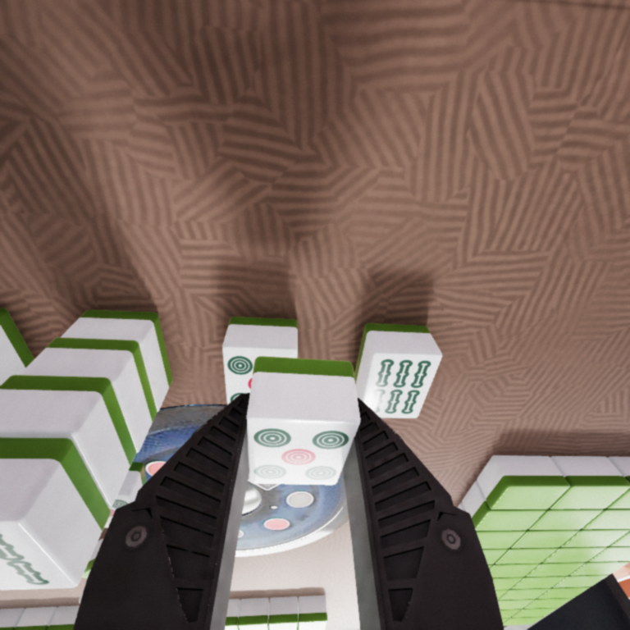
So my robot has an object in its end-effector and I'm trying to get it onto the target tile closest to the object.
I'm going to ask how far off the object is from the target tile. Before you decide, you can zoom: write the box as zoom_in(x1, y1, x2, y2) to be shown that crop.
zoom_in(180, 190, 460, 470)
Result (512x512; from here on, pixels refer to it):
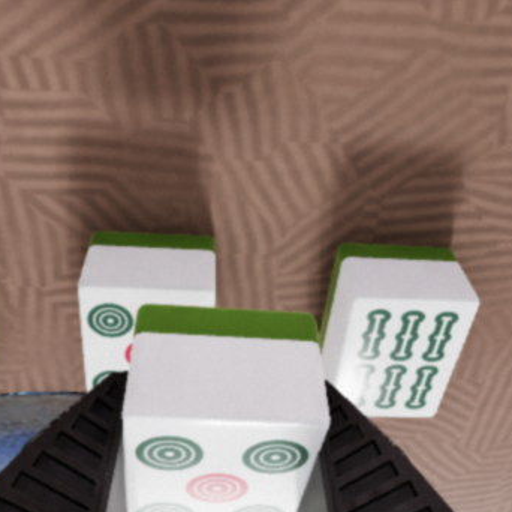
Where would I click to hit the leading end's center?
(218, 378)
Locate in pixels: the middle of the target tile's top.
(147, 355)
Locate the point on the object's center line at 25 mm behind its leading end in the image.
(216, 488)
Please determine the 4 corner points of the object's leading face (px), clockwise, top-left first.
(137, 299), (317, 309), (279, 438), (138, 433)
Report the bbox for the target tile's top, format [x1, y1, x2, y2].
[75, 283, 216, 415]
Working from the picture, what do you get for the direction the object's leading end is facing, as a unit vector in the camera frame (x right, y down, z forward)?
[-0.03, -0.66, 0.76]
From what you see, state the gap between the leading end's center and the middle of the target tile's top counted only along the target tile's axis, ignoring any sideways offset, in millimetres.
26.4 mm
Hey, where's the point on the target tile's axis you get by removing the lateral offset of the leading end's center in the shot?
(137, 436)
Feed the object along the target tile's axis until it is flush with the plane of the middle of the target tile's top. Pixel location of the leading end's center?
(217, 301)
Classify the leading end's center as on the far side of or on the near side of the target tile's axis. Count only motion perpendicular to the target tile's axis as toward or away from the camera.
near side
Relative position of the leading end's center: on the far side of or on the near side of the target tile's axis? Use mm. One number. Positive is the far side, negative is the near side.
-21.2
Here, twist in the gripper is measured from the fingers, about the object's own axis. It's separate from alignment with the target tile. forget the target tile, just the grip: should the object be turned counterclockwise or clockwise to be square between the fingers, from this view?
counterclockwise
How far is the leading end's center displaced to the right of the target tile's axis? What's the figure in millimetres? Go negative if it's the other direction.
18.0
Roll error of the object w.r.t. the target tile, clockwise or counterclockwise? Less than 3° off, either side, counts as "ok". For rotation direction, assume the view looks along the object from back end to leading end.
ok
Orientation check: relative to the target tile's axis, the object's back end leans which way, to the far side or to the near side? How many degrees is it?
far side, 7°
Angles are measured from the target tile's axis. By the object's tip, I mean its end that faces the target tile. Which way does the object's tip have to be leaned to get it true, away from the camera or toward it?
Away
